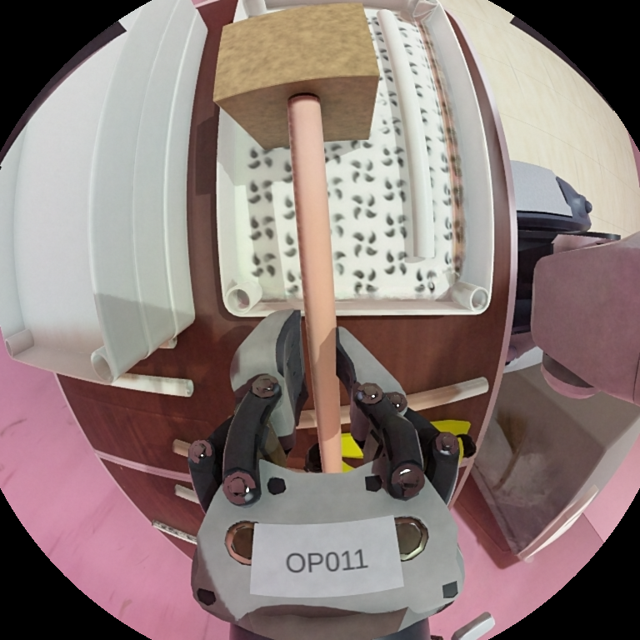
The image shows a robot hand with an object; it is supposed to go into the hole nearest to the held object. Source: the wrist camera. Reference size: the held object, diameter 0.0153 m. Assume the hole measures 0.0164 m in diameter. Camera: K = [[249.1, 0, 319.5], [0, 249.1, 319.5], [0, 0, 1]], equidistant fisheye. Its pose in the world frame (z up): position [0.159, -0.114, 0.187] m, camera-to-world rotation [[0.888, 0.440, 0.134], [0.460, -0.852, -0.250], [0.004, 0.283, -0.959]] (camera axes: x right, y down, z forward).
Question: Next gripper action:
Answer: Tilt the object's back end 5° nearer to the camera, pivoting on its leading end. Shift the object 3 mm further from the camera. Then slide it straight in.
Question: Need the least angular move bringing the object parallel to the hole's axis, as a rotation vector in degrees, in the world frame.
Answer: [-4, -2, -1]
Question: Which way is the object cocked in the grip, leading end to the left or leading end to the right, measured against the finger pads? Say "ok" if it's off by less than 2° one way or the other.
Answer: ok
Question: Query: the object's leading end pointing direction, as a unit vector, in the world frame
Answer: [-0.52, 0.85, 0.08]
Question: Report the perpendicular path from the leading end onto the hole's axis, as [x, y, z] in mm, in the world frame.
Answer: [0.1, 0.1, -2.6]
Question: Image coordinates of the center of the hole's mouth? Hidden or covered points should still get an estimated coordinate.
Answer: (303,101)
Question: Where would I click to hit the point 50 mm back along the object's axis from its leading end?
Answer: (310,197)
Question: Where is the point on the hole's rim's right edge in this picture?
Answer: (320,100)
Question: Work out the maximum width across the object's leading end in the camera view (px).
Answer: 33 px
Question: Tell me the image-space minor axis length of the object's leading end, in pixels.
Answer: 14 px
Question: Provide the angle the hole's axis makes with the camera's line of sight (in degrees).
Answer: 56°
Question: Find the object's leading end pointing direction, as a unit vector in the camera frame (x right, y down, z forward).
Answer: [-0.07, -0.93, -0.36]
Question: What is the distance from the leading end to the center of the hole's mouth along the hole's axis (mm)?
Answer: 3 mm
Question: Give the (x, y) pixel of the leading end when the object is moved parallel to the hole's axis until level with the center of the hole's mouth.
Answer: (303,98)
